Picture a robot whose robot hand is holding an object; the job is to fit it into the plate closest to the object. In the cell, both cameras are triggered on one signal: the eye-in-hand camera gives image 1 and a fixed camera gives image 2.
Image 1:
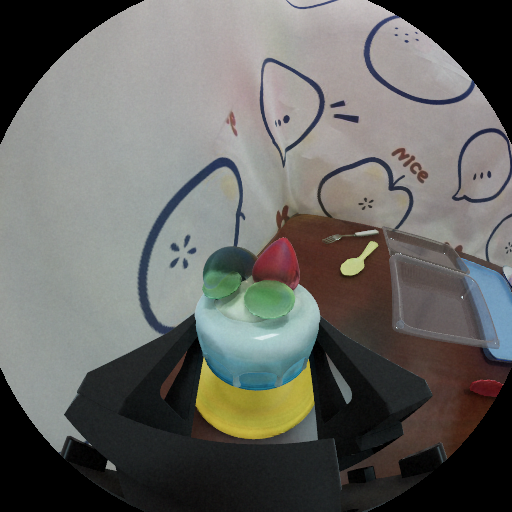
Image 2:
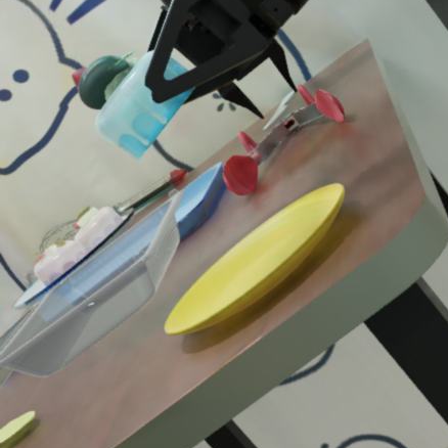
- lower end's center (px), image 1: (256, 344)
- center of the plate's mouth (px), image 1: (253, 374)
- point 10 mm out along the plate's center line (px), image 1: (253, 371)
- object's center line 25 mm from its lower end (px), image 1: (257, 315)
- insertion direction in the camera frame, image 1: [0.07, 0.82, 0.57]
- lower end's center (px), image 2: (168, 120)
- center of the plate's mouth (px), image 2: (253, 255)
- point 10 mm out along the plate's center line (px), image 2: (244, 244)
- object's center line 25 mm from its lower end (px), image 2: (137, 96)
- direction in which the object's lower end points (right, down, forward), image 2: [0.77, 0.60, 0.24]
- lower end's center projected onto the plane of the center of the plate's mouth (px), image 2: (267, 239)
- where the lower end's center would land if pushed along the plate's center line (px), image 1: (263, 388)

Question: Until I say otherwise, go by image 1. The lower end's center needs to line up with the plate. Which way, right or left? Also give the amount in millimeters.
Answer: 6.8 mm left

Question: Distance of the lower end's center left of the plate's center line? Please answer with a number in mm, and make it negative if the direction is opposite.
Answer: -6.8

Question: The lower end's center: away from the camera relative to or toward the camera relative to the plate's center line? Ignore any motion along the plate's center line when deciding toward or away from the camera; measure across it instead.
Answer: toward

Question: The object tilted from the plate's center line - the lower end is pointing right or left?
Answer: left

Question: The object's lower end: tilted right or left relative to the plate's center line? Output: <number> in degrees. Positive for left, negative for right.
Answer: 7

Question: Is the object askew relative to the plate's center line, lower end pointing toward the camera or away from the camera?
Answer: toward
